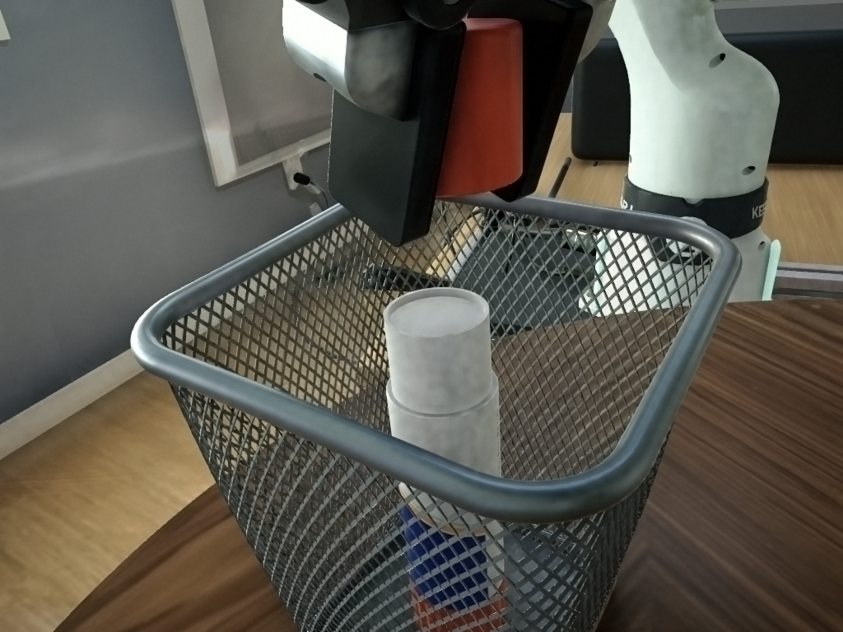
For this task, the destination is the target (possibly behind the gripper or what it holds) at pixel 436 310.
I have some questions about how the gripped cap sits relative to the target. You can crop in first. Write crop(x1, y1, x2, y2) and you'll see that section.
crop(210, 20, 580, 390)
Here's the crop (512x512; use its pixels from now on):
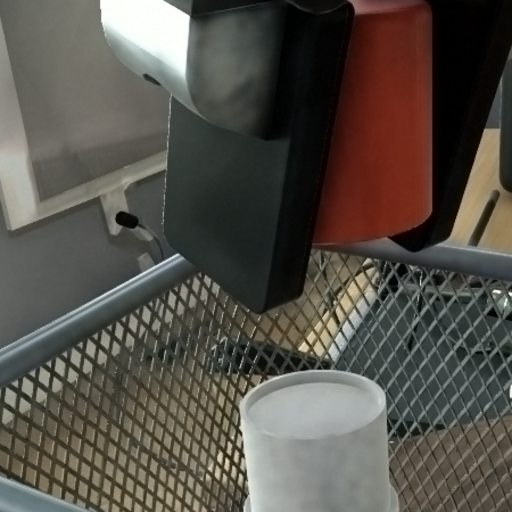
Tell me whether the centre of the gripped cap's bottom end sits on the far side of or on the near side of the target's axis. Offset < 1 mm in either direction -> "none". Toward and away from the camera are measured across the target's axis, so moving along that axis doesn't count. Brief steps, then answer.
Bottom at (333, 214), target at (312, 401)
Gap along the axis ≈ 30.7 mm
Pushed straight on, it lands at (345, 410)
Its miss has a component of 11.4 px to the near side
Scale that way ≈ 3.07 px/mm
Offset = 11.4 / 3.07 = 3.7 mm
=> Near side
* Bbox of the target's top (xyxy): [240, 369, 385, 439]
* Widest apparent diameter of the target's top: 146 px
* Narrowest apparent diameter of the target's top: 69 px
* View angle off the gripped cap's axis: 74°
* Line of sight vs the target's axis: 62°
